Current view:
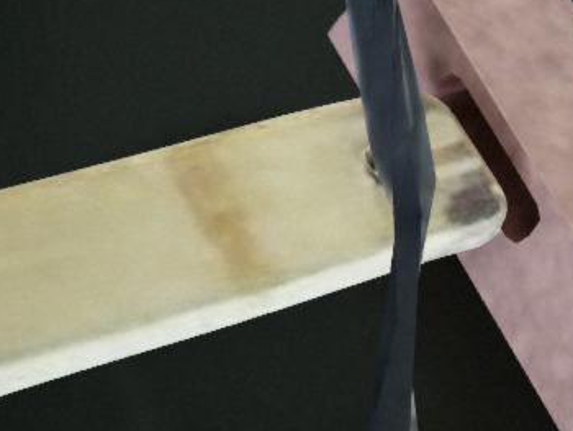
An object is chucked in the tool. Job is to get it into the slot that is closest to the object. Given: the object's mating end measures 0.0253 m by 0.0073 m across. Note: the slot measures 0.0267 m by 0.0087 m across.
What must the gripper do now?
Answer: Turn the object 3° clockwise, as seen from its tail end. Then push it straight in.
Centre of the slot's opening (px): [483, 157]
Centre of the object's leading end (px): [471, 160]
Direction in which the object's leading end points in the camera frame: [0.72, -0.17, 0.68]
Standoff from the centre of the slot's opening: 3 mm
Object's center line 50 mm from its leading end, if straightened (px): [196, 234]
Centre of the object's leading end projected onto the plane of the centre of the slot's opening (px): [485, 156]
